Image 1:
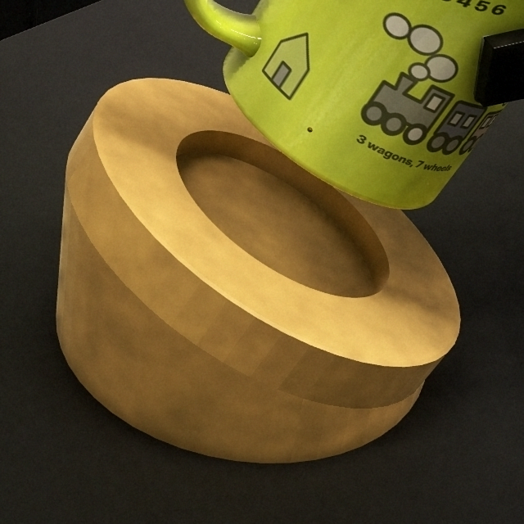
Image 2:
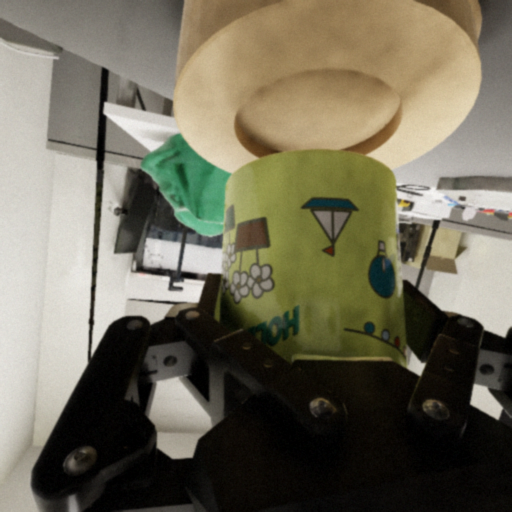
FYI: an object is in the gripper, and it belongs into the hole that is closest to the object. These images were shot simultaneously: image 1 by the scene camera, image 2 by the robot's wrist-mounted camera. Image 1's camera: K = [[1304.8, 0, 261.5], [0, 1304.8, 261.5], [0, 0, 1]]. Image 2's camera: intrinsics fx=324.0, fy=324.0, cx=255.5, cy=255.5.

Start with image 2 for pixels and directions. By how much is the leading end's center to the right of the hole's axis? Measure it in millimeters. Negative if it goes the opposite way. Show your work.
Leading end at (307, 188), hole at (314, 130)
Gap along the axis ≈ 32.9 mm
Pushed straight in, it lands at (306, 131)
Its miss has a component of 7.7 px left
Scale that way ≈ 1.9 px/mm
Offset = 7.7 / 1.9 = 4.1 mm
So: -4.1

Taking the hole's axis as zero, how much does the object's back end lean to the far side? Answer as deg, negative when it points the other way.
+1

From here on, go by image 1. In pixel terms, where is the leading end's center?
(329, 129)

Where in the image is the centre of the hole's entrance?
(285, 210)

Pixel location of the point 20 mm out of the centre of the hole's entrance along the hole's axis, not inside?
(316, 166)

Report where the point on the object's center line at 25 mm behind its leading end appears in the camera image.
(370, 69)

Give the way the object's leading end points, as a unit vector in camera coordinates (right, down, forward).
[-0.50, 0.73, 0.46]

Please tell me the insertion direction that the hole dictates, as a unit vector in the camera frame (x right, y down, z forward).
[-0.52, 0.73, 0.45]

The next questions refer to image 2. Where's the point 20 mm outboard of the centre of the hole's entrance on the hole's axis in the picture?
(315, 164)

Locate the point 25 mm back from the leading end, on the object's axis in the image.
(307, 235)

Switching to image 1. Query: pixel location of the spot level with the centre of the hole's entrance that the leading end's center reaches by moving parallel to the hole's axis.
(278, 202)

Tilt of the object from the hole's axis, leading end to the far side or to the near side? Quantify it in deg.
1° to the far side

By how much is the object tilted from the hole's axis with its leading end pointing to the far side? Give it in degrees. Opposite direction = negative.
+1
